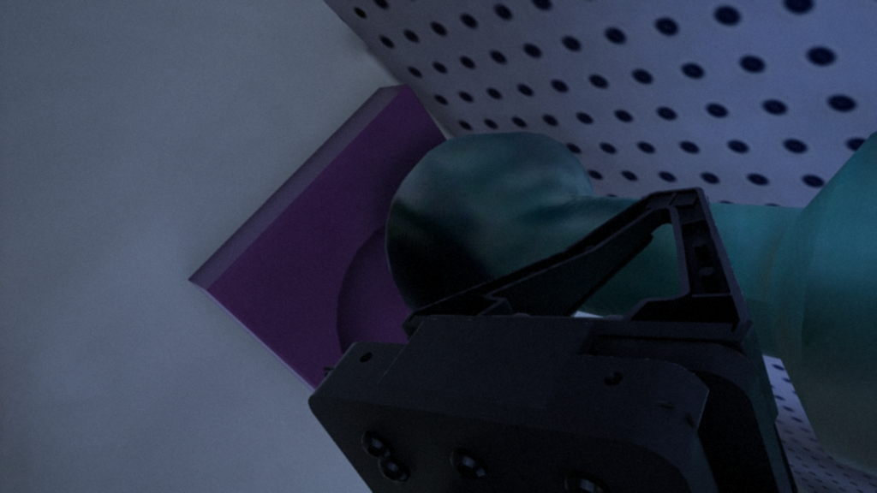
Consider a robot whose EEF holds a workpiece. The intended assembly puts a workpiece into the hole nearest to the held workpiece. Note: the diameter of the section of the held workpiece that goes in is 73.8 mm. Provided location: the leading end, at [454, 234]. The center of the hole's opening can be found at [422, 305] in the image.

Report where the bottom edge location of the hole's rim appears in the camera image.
[398, 399]

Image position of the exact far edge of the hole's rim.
[492, 320]

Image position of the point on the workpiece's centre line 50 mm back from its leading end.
[549, 248]

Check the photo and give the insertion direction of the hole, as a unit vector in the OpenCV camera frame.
[-0.59, -0.12, 0.80]

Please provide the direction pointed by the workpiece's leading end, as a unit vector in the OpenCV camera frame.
[-0.60, -0.11, 0.79]

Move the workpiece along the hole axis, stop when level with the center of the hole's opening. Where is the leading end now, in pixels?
[435, 230]

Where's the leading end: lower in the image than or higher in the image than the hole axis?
higher

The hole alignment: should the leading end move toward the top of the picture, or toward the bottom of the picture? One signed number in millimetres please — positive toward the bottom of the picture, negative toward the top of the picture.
31

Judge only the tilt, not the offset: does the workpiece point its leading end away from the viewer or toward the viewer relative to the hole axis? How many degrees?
toward, 1 deg

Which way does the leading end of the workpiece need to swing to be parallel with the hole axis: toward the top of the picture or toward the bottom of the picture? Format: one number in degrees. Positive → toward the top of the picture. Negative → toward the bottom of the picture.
1

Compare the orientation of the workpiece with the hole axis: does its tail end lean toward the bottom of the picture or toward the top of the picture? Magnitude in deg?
up, 1 deg
